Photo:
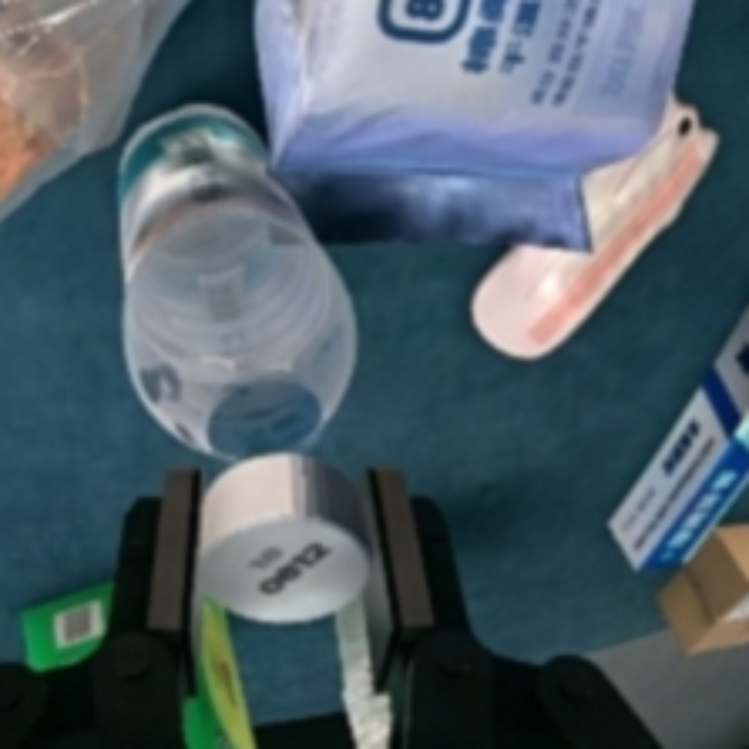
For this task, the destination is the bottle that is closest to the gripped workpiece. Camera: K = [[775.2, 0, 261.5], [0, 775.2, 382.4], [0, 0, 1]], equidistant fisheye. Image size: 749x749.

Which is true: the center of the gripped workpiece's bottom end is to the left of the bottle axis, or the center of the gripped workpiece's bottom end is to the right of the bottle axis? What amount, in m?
left, 0.0010 m
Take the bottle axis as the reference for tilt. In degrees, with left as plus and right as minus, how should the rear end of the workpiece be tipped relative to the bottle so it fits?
-10°
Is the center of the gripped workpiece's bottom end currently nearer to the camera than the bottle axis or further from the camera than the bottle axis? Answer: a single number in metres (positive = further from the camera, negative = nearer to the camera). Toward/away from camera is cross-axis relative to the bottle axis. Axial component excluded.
-0.0036
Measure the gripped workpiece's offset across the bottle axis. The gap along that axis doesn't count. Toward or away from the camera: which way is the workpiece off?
Toward the camera
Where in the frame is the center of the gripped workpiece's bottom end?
[283, 509]
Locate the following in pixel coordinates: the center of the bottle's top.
[277, 468]
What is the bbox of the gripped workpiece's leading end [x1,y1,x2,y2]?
[202, 450, 364, 560]
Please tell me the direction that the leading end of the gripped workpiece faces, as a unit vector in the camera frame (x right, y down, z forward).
[-0.01, -0.62, 0.79]
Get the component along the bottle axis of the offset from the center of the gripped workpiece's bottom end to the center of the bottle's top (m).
0.0142 m
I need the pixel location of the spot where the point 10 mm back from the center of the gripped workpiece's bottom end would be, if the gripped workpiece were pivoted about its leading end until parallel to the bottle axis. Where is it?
[295, 549]
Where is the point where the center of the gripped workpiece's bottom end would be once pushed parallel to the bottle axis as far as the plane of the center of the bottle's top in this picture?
[269, 457]
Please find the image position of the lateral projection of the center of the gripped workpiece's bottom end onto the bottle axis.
[292, 519]
